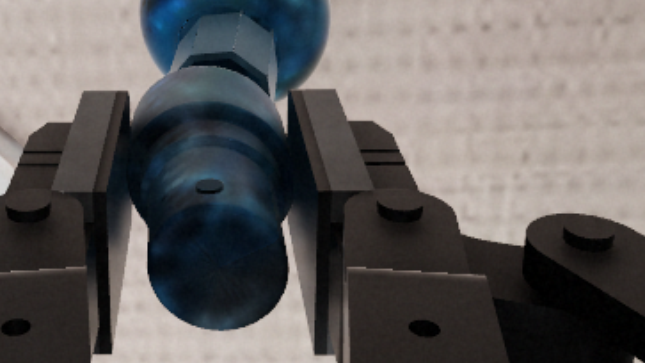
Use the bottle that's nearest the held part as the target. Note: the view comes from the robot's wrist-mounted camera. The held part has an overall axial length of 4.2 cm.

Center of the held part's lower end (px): [207, 136]
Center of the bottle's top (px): [219, 100]
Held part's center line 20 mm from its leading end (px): [208, 190]
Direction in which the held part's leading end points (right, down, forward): [0.04, -0.27, 0.96]
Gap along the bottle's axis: 15.2 mm
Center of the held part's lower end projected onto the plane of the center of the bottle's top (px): [216, 90]
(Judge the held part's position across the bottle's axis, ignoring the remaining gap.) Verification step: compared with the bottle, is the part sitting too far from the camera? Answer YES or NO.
NO
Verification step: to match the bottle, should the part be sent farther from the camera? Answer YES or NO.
YES
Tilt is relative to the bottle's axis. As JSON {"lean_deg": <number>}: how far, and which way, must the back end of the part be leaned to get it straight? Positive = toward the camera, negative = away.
{"lean_deg": -9.3}
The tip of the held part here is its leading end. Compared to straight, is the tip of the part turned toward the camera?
No
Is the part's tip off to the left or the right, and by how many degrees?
The left, 4.6°
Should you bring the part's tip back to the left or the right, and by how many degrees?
The right, 4.6°
